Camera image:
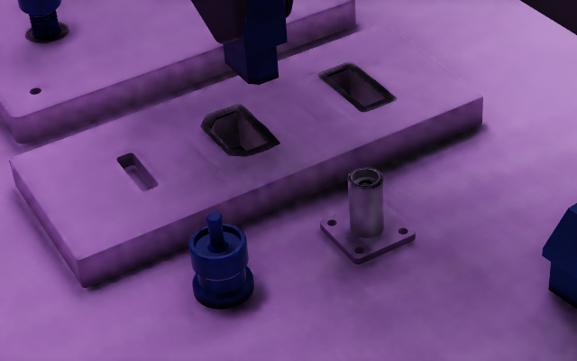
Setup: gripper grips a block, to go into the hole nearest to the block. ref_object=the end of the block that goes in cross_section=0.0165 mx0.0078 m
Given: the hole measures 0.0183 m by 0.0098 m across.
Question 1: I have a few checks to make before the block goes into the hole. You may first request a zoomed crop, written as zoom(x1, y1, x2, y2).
zoom(150, 0, 360, 210)
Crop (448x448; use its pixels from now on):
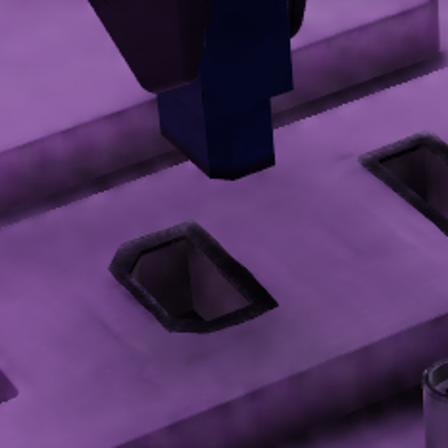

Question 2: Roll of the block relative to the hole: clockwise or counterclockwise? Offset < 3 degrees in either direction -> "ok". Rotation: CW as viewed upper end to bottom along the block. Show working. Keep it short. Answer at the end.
Across its bottom, its midline runs from [185, 156] to [241, 135]
Matched to the hole, that would run from [185, 156] to [242, 135]
So it's rolled about 1° counterclockwise
Final answer: ok

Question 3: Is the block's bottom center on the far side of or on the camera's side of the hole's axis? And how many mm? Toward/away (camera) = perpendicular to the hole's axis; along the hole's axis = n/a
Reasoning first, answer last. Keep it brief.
Bottom at [213, 145], hole at [184, 281]
Gap along the axis ≈ 15.6 mm
Pushed straight in, it lands at [224, 252]
Its miss has a component of 24.4 px away from the camera
Scale that way ≈ 4.57 px/mm
Offset = 24.4 / 4.57 = 5.3 mm
Final answer: 5.3 mm to the far side

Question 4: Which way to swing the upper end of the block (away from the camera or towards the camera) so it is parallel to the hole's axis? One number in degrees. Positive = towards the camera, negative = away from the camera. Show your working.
Bottom at [213, 145]
10 mm back along its center line: [206, 73]
If it were straight, that would be at [206, 74]
The difference has a component of 0.2 px away from the camera
At about 4.26 px/mm, that's 0.2 / 4.26 = 0.0 mm
Its upper end leans asin(0.0 / 10) = 0° that way
Final answer: 0

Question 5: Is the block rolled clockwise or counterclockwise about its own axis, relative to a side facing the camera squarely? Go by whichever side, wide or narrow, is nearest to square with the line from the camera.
Counterclockwise
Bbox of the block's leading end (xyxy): [160, 109, 275, 180]
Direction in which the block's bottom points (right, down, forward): [0.06, 0.80, 0.60]
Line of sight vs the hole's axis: 55 degrees
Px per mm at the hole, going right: 8.1
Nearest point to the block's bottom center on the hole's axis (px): [172, 174]
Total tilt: 0 degrees
